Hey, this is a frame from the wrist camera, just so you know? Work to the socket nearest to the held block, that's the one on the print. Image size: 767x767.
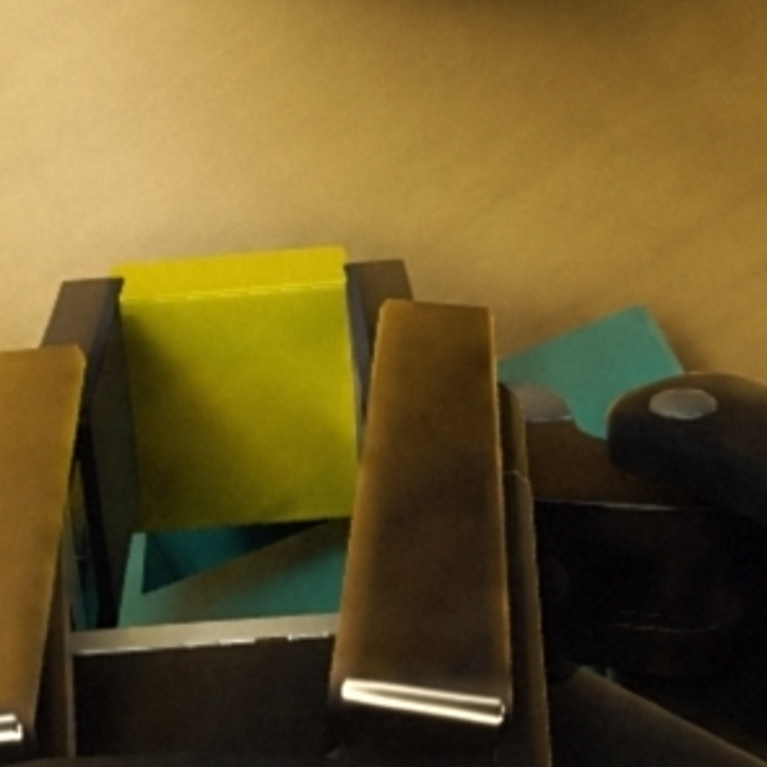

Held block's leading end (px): (248, 500)
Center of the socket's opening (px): (251, 514)
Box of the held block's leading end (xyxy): [128, 466, 368, 536]
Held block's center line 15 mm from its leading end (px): (236, 371)
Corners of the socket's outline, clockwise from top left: (146, 522), (357, 436), (368, 505), (140, 596)
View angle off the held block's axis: 68 deg
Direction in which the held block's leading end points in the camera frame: [0.08, 0.93, 0.35]
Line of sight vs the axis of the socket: 64 deg
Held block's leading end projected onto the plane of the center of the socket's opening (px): (275, 553)
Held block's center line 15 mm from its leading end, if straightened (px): (190, 387)

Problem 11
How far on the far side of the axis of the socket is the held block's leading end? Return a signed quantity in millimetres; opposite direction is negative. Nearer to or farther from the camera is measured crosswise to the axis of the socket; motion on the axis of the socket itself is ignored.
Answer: -11.6

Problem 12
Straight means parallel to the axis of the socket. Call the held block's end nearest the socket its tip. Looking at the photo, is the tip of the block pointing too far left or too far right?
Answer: It's pointing too far left.

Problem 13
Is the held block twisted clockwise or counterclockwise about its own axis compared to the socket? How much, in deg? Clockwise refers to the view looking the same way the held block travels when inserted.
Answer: 1 deg counterclockwise

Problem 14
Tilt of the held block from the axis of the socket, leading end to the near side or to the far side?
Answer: Near side
